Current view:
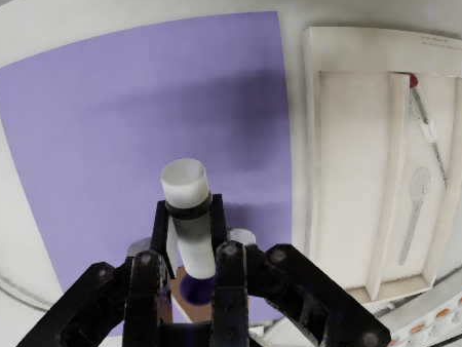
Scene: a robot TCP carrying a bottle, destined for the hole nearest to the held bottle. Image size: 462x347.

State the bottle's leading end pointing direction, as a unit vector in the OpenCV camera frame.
[0.18, 0.70, 0.69]
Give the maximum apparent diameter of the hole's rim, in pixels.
38
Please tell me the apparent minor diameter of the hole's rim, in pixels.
34
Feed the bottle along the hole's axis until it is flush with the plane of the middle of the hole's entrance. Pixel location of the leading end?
[208, 284]
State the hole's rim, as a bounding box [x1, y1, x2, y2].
[181, 270, 218, 304]
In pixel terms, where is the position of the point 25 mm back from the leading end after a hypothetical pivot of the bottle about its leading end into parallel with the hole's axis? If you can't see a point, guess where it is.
[198, 245]
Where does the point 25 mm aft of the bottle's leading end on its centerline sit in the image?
[198, 241]
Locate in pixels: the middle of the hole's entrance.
[200, 286]
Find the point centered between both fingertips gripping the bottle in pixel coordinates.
[192, 210]
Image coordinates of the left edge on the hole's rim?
[181, 291]
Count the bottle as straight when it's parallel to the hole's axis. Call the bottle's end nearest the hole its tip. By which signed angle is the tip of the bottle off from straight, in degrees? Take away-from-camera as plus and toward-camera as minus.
-6°
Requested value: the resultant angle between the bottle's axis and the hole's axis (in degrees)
6
